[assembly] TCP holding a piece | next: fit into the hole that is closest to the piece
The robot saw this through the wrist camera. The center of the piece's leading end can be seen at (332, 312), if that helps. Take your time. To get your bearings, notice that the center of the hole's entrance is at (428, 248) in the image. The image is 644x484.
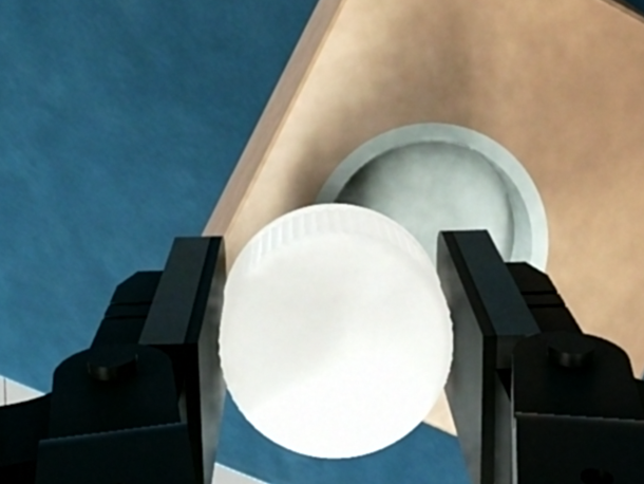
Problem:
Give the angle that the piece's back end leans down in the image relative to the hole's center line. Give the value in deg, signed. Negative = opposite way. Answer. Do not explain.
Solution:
1.4

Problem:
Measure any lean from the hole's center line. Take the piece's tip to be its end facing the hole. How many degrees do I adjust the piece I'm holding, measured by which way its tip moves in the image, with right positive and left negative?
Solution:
-7.9°

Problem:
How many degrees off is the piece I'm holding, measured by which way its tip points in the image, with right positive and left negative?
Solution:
7.9°

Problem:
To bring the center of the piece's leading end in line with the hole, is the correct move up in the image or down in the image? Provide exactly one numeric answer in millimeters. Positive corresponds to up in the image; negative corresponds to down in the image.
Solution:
2.7

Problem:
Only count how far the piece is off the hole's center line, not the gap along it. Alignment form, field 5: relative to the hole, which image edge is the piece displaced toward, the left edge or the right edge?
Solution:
Left edge

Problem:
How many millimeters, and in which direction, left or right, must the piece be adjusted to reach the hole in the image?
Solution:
21.1 mm, right

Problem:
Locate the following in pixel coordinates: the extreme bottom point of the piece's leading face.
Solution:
(332, 419)

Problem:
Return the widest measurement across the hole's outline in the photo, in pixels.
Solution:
218

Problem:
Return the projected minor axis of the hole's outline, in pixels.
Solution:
206

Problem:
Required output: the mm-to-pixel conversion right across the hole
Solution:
5.7

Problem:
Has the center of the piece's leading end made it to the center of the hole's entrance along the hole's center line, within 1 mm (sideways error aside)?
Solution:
No

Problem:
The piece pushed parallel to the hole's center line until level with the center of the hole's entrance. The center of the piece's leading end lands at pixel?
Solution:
(306, 269)

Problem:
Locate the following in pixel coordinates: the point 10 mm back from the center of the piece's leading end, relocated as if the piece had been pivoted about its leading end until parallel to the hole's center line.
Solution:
(345, 333)
